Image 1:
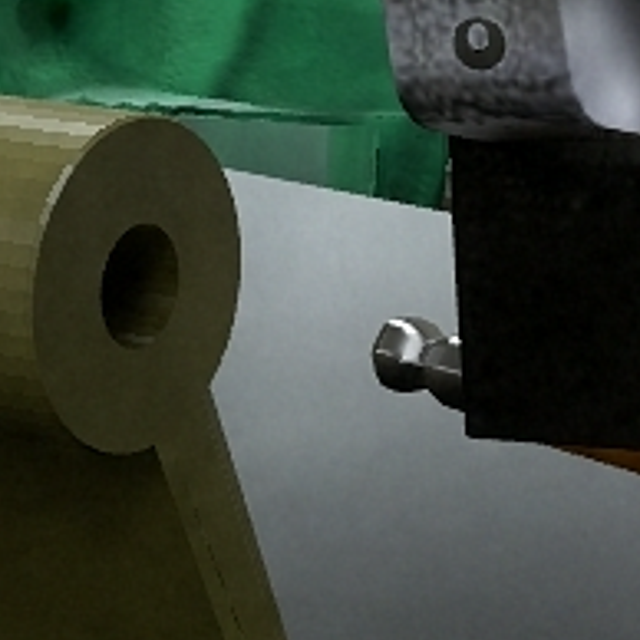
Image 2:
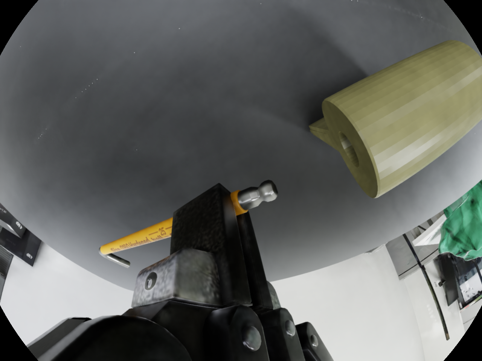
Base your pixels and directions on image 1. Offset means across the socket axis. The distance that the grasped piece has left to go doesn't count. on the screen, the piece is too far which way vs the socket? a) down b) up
a

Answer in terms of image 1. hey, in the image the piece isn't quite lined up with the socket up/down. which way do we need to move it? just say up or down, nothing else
up

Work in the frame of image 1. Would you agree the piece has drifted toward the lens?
No

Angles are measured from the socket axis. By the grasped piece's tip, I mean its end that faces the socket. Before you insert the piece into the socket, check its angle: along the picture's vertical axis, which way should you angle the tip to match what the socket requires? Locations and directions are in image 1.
Down

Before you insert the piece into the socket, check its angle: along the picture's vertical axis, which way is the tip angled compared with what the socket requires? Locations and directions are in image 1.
Up

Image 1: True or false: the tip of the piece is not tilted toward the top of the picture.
False
